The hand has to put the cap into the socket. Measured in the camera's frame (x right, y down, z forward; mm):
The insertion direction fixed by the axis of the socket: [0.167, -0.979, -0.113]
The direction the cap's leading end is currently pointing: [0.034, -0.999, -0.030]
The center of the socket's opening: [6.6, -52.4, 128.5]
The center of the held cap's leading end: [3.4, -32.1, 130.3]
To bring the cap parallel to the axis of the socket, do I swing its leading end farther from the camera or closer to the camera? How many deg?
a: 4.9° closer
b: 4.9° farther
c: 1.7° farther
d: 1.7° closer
a
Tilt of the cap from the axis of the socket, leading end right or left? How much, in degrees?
7.7° left
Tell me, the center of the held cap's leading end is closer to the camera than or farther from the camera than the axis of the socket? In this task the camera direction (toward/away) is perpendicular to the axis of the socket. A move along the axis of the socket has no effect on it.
Closer
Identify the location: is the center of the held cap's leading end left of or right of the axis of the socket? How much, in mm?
0.3 mm right
